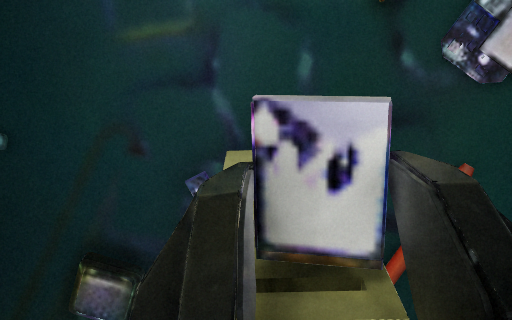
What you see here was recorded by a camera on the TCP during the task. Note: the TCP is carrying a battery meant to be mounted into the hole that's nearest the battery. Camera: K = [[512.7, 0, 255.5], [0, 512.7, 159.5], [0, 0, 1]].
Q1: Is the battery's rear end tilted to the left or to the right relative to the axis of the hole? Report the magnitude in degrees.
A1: 0°
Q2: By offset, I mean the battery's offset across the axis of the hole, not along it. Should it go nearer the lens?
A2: No
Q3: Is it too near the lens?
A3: Yes
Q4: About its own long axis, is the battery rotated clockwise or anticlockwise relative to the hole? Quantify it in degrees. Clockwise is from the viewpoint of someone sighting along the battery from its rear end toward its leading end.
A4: 12° clockwise
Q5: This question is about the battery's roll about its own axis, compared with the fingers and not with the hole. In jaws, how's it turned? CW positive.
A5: +11°
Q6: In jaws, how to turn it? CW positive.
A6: -11°
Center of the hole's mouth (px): (300, 284)
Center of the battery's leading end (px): (318, 260)
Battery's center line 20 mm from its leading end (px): (319, 174)
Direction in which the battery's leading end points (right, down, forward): [0.02, 0.95, 0.30]
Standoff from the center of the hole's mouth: 7 mm
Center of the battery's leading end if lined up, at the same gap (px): (300, 258)
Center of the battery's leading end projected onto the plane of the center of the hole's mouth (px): (318, 286)
